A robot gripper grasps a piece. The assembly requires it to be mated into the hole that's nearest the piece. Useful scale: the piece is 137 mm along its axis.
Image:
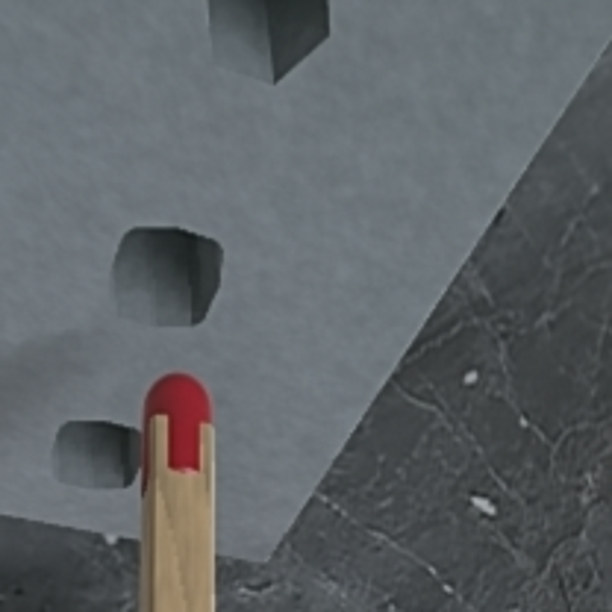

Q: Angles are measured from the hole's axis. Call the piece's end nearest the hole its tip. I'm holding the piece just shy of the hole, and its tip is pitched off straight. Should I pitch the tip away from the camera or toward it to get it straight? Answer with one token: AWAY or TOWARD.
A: TOWARD

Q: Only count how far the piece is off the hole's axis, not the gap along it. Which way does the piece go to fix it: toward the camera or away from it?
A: Away from the camera, 4.2 mm.

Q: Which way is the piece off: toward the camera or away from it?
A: Toward the camera, 4.2 mm.

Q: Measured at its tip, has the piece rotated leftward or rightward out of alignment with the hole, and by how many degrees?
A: Rightward, 4°

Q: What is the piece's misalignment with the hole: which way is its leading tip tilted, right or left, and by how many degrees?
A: Right, 4 degrees

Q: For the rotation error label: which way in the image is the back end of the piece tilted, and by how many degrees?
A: Left, 4°
